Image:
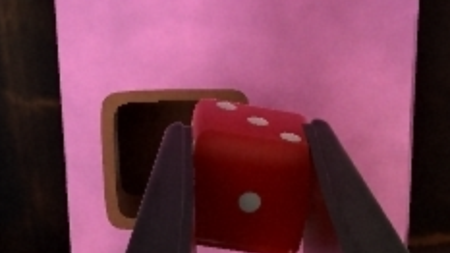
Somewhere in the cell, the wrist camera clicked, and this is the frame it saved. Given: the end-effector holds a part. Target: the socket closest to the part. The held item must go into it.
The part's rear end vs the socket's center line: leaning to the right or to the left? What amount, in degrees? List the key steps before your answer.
Leading end at [242, 153]
10 mm back along its center line: [247, 184]
If it were straight, that would be at [247, 180]
The difference has a component of 1.1 px to the left
At about 8.27 px/mm, that's 1.1 / 8.27 = 0.1 mm
Its rear end leans asin(0.1 / 10) = 1° that way, so its leading end points to the right
=> Left, 1 degree

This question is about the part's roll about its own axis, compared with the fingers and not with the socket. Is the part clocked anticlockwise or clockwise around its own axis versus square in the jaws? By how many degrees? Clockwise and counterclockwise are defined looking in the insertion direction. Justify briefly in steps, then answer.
Across its leading end, its midline runs from [187, 144] to [297, 162]
Square in the fingers, that would run from [186, 155] to [298, 151]
So it's rolled about 12° clockwise
=> Clockwise, 12 degrees

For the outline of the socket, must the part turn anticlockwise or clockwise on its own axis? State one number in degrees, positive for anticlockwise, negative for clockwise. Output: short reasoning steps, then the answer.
Across its leading end, its midline runs from [187, 144] to [297, 162]
Matched to the socket, that would run from [186, 154] to [298, 152]
So it's rolled about 11° clockwise
=> 11

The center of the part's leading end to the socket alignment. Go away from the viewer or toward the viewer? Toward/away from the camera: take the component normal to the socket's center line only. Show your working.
Leading end at [242, 153], socket at [177, 160]
Gap along the axis ≈ 10.0 mm
Pushed straight in, it lands at [237, 130]
Its miss has a component of 24.4 px toward the viewer
Scale that way ≈ 6.76 px/mm
Offset = 24.4 / 6.76 = 3.6 mm
=> Away
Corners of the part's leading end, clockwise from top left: [196, 92], [309, 111], [285, 211], [177, 194]
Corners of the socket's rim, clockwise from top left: [111, 102], [238, 99], [239, 216], [117, 220]
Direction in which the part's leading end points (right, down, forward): [-0.07, -0.35, 0.93]
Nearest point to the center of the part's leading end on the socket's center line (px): [177, 186]
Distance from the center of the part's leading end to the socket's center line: 9.6 mm
